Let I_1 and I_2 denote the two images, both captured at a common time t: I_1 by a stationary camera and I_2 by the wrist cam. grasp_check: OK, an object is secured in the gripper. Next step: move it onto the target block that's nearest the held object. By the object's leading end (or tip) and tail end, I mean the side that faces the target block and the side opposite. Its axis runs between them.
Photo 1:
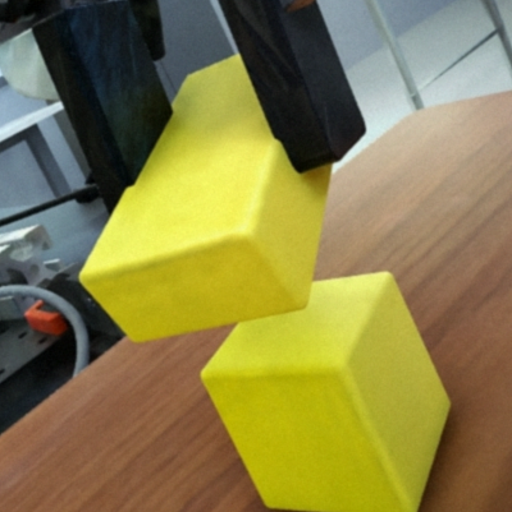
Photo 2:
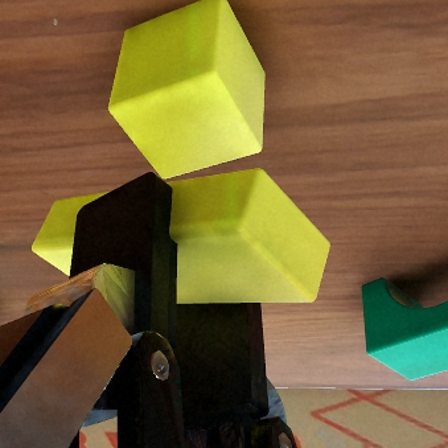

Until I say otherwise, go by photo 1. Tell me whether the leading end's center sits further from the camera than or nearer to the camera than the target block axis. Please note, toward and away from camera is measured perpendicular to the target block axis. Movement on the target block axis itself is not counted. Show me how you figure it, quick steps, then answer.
Photo 1: leading end at (255, 197), target block at (295, 319)
Photo 2: leading end at (184, 218), target block at (186, 132)
Let g be the gap along the axis, d the offset away from photo 1's camera, and s the offset to the right in photo 1
s ≈ 2.9 mm
In photo 1 it looks 21.0 mm out along the axis: 0.9 g + 0.43 d - 0.01 s = 21.0
In photo 2 it looks 19.2 mm out along the axis: 0.73 g - 0.64 d + 0.26 s = 19.2
Solving: g = 24.0 mm, d = -1.4 mm
Final answer: nearer

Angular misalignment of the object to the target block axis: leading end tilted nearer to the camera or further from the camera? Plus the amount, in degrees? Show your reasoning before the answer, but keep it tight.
Leading end at (255, 197)
10 mm back along its center line: (226, 152)
If it were straight, that would be at (230, 145)
The difference has a component of 2.6 px nearer to the camera
At about 1.18 px/mm, that's 2.6 / 1.18 = 2.2 mm
Its tail end leans asin(2.2 / 10) = 13° that way, so its leading end points further from the camera
Final answer: further, 13°

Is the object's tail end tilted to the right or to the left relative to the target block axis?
left

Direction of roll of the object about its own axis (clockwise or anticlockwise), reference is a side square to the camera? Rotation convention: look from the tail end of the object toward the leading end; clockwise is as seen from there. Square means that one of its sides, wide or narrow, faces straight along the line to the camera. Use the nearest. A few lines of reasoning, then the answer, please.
Across its leading end, its midline runs from (185, 218) to (334, 173)
Square to the camera, that would run from (183, 241) to (328, 152)
So it's rolled about 29° clockwise
Final answer: clockwise

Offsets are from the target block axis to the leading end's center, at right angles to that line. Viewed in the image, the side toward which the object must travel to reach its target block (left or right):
Left

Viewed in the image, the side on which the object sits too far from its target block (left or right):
Right

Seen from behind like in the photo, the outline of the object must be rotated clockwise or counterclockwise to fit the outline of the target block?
clockwise
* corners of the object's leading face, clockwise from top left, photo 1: (222, 128), (349, 81), (310, 312), (132, 347)
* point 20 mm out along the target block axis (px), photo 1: (248, 222)
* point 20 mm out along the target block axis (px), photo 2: (178, 196)
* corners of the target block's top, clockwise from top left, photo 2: (103, 108), (215, 72), (265, 155), (161, 182)
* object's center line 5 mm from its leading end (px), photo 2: (178, 238)
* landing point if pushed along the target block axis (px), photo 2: (193, 140)
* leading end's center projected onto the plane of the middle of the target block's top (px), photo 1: (312, 316)

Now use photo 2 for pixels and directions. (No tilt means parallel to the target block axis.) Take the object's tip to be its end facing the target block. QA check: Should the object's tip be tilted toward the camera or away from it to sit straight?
The tip should be tilted 10° away from the camera.

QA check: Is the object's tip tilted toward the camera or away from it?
The tip is tilted 10° toward the camera.
